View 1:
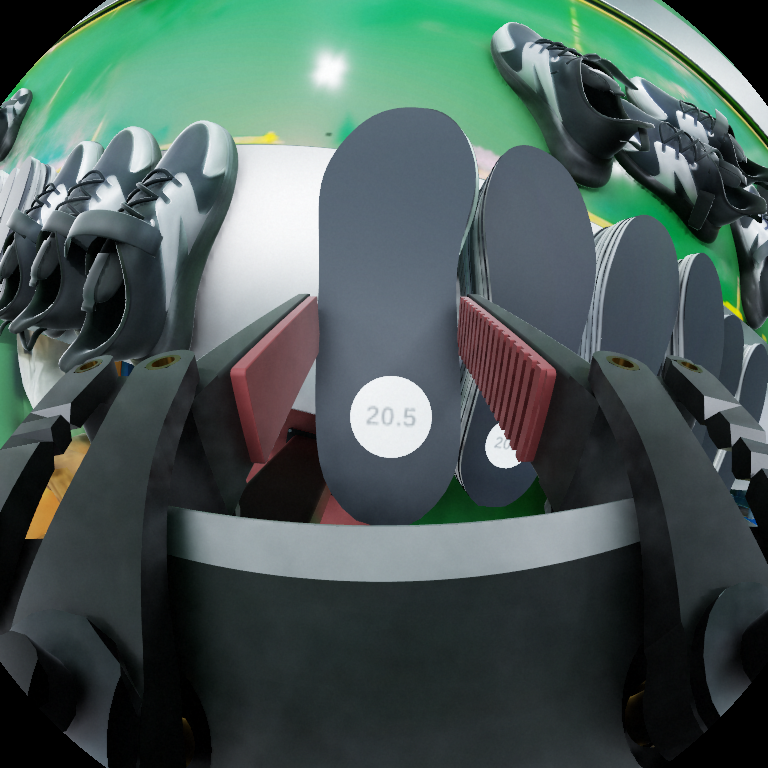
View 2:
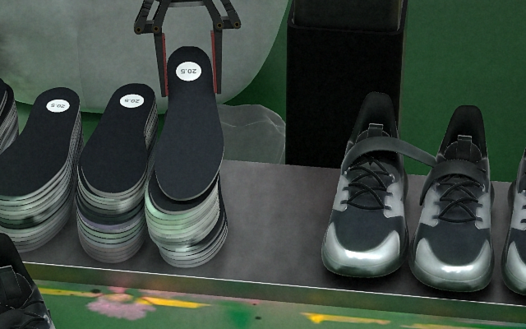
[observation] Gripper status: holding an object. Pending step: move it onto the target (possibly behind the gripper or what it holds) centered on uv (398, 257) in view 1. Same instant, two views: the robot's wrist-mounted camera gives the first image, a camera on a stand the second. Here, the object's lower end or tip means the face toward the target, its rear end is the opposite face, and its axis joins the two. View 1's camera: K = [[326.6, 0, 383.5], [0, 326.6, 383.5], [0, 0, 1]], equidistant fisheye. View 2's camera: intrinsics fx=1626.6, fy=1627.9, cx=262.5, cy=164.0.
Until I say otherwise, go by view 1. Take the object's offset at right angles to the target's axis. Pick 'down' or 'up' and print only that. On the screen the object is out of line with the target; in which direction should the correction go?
up

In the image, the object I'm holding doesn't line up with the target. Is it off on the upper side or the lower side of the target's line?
lower

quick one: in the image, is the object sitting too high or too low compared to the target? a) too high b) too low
b

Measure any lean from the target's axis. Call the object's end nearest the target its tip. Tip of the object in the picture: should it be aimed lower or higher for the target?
higher

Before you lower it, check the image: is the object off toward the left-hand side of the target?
Yes

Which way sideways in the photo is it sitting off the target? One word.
left

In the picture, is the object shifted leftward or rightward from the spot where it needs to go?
It's shifted leftward.
